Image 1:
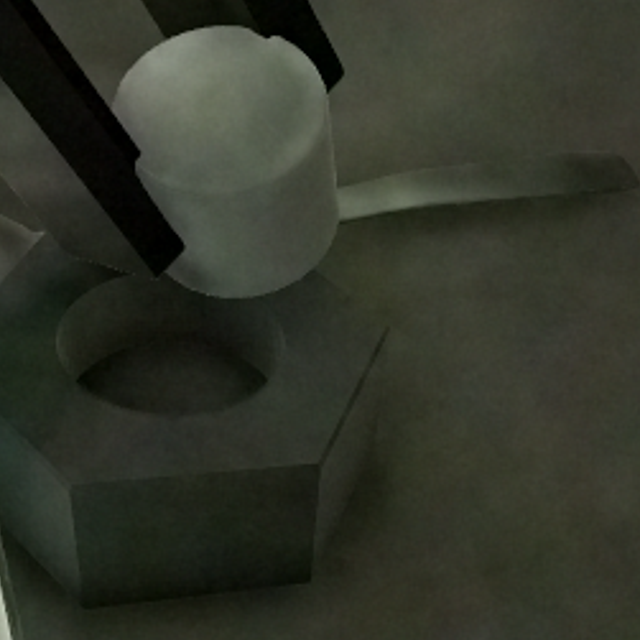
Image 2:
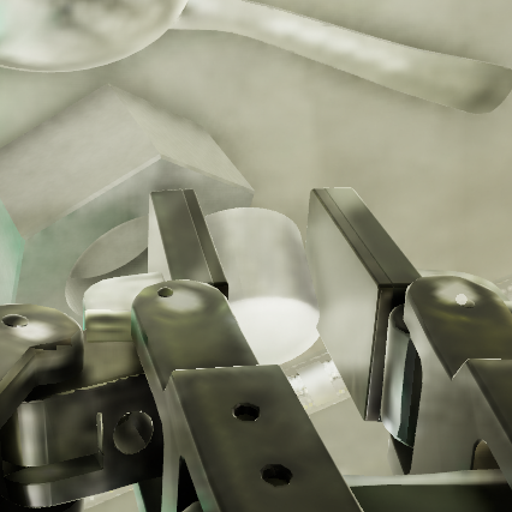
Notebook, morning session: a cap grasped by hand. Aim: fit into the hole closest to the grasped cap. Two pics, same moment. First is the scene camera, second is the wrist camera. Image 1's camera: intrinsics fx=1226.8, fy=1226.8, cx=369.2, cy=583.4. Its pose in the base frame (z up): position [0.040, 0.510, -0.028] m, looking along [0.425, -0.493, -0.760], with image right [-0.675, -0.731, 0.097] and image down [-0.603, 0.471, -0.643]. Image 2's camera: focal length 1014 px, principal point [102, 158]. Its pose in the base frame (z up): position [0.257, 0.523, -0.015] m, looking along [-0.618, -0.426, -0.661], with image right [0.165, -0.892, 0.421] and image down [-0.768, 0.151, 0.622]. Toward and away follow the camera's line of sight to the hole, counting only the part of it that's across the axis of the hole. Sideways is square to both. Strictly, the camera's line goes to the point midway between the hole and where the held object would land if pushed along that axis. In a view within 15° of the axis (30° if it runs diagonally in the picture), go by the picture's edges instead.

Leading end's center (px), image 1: [241, 216]
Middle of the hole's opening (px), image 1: [171, 338]
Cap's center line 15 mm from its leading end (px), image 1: [222, 125]
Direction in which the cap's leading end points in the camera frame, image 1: [0.04, 0.37, 0.93]
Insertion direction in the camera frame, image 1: [-0.10, 0.64, 0.76]
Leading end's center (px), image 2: [234, 248]
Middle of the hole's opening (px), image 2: [132, 268]
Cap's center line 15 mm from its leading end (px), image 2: [250, 321]
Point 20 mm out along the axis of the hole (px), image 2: [185, 353]
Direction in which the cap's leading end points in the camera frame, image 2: [-0.09, -0.74, 0.66]
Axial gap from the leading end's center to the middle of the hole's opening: 6.4 mm
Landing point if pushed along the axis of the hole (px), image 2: [216, 224]
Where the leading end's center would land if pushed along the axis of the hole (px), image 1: [240, 261]
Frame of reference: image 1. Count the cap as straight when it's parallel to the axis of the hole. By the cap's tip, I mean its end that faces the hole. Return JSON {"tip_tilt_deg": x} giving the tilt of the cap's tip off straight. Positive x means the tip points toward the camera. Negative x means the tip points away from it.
{"tip_tilt_deg": -18}
